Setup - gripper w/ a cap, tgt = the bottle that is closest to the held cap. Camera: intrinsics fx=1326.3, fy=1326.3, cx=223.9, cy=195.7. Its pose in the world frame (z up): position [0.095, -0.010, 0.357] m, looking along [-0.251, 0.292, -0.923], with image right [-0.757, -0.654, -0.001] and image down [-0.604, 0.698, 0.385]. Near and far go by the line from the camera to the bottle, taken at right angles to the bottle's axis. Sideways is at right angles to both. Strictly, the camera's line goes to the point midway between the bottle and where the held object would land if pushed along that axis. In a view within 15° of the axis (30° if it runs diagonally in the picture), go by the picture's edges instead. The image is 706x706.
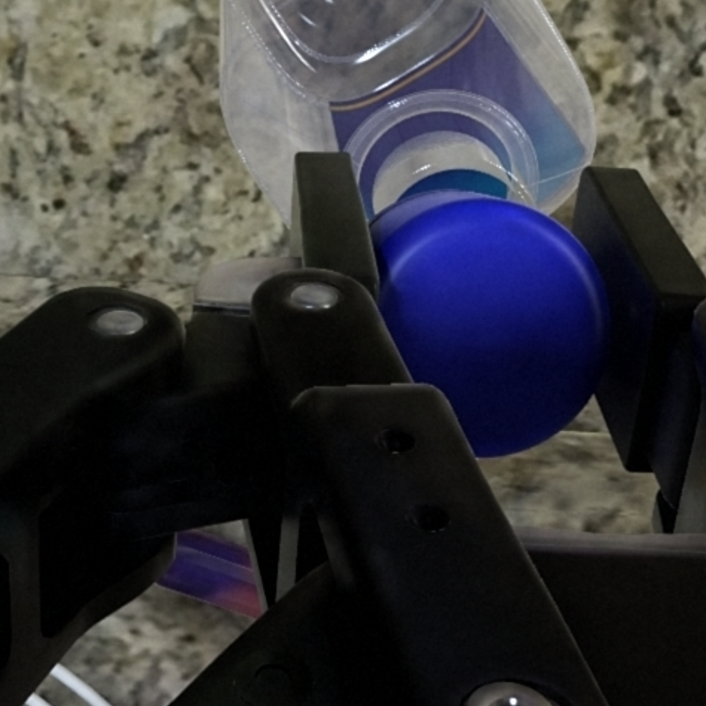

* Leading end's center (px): (448, 307)
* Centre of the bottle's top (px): (456, 236)
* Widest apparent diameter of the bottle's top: 171 px
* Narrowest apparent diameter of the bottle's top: 151 px
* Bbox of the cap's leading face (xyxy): [330, 190, 565, 424]
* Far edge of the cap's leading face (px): (493, 415)
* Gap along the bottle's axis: 28 mm
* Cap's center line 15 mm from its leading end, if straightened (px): (467, 365)
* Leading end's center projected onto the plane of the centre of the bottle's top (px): (419, 220)
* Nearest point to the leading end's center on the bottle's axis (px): (490, 324)
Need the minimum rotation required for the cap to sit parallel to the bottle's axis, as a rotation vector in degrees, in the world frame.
[-16, -13, 0]
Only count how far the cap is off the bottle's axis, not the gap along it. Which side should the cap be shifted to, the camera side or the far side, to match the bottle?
The far side, 4 mm.
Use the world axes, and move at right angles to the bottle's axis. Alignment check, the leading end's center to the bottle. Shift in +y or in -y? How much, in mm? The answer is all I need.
-y, 2 mm
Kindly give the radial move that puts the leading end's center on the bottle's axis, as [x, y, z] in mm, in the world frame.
[-5.9, -1.8, 0.0]
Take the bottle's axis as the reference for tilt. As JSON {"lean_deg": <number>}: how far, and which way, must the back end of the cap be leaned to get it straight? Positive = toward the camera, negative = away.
{"lean_deg": -19}
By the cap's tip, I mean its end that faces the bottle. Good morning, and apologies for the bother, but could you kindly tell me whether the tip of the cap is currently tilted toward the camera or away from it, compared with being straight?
Away
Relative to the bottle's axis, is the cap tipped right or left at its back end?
Right
